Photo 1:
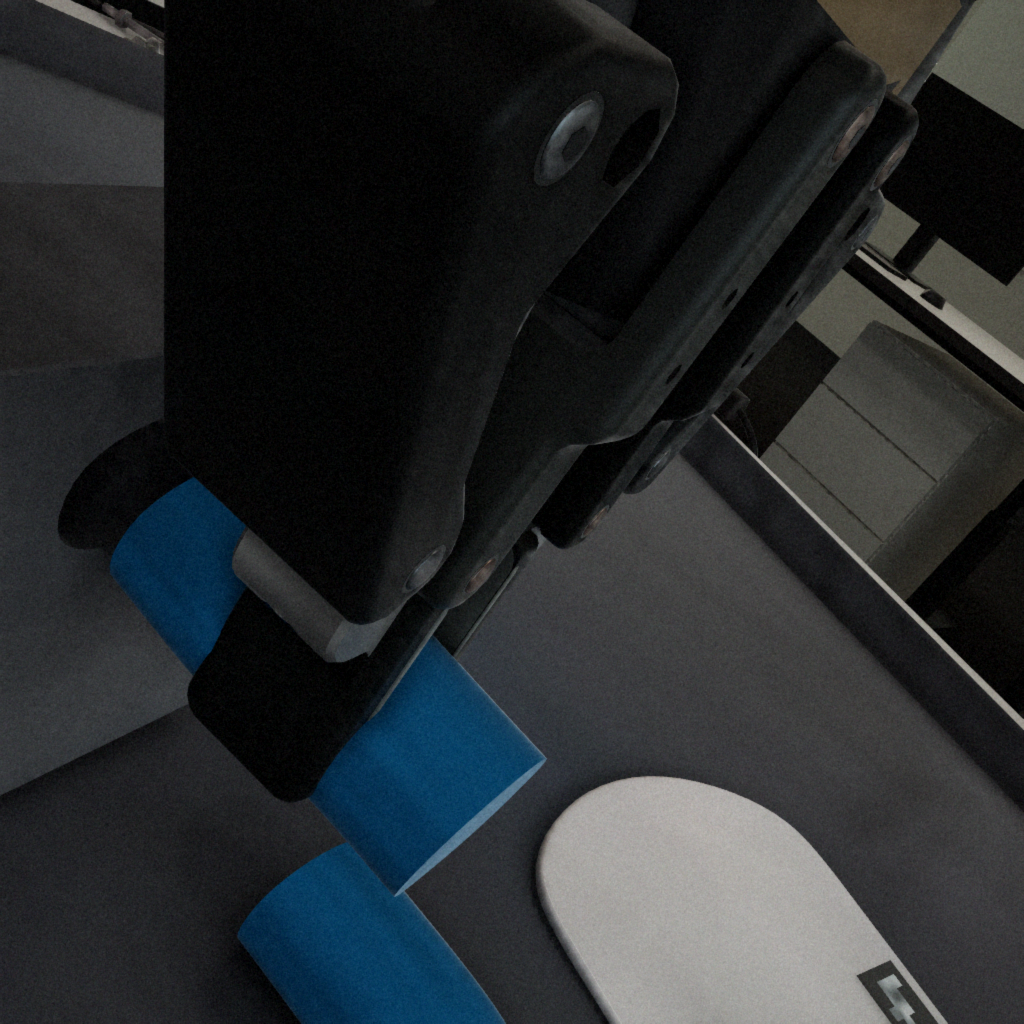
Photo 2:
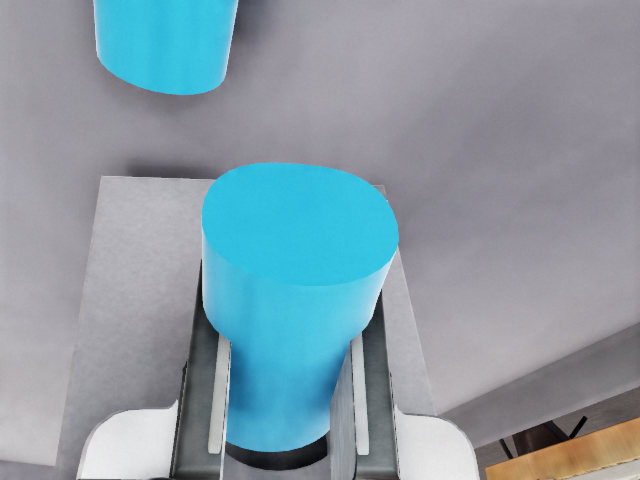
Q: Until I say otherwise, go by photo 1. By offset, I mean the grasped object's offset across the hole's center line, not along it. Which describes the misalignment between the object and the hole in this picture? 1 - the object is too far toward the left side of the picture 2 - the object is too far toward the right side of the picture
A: 2
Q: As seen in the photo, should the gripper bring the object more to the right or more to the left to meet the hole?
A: It should bring it more to the left.
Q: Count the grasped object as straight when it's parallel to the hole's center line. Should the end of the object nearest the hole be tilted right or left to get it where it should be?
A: left
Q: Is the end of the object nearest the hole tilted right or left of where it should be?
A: right
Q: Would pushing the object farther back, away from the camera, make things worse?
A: Yes
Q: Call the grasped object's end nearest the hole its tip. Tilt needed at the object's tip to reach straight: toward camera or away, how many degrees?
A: Away, 2.8°
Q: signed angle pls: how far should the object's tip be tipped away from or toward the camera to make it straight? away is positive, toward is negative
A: +2.8°
